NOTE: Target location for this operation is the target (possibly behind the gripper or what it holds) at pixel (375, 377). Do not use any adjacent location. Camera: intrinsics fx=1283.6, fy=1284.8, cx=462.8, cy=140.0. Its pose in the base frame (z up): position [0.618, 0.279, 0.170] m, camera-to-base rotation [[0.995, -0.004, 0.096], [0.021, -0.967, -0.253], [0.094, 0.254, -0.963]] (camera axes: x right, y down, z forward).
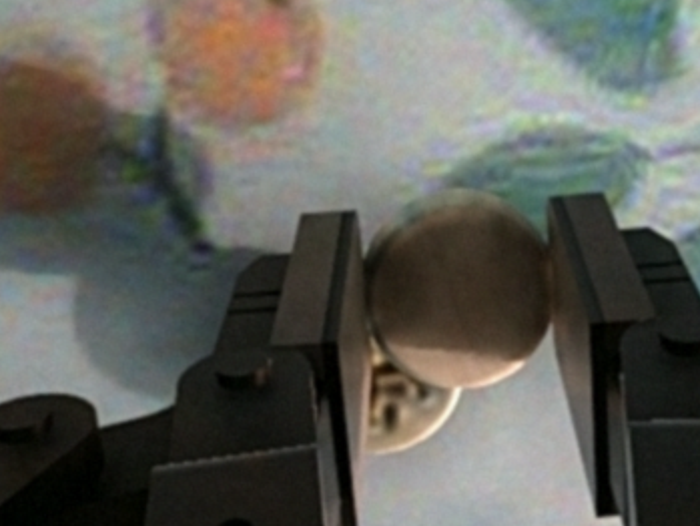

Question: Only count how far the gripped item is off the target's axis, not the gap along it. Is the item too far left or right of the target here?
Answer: right

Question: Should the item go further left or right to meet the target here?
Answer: left

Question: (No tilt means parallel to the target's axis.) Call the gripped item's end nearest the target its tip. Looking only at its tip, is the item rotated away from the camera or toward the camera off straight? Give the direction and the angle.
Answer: Away from the camera, 5.2°

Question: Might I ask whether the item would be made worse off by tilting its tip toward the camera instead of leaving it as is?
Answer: No

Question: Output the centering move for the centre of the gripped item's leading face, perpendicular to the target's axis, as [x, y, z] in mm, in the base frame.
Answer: [-10.6, -15.3, 0.0]

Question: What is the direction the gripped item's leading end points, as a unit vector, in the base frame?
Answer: [0.07, -0.08, -0.99]

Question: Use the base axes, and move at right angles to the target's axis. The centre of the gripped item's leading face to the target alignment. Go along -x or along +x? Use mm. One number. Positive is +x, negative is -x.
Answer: -10.6

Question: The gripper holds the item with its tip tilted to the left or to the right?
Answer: The tip is tilted to the right.

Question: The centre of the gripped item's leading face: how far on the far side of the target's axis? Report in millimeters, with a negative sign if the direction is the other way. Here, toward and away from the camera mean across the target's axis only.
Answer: -13.6
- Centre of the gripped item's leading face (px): [457, 276]
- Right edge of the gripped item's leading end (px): [548, 263]
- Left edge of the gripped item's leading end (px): [366, 288]
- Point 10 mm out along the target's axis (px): [377, 410]
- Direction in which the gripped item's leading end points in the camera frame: [-0.02, -0.17, 0.98]
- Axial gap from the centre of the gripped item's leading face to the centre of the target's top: 2.7 mm
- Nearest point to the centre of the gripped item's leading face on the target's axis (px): [375, 385]
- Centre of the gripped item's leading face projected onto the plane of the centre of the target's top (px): [455, 268]
